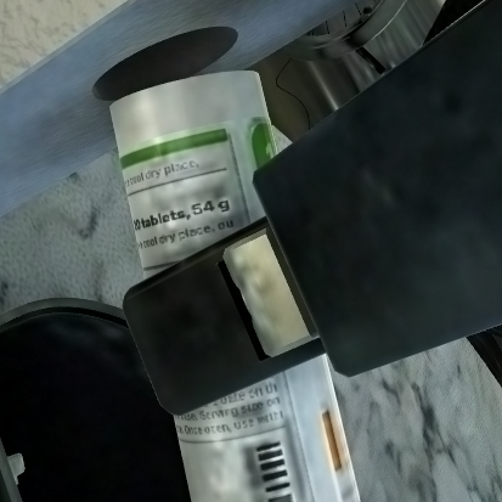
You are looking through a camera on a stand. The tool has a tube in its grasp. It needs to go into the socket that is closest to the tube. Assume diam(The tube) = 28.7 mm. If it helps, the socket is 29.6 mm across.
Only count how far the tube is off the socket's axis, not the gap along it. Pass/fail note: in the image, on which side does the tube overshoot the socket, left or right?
Right
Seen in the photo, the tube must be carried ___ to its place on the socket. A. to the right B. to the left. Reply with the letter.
B
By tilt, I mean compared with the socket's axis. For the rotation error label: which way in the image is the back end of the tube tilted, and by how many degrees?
Left, 10°
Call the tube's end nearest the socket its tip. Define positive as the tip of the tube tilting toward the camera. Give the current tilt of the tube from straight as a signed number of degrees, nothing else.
5
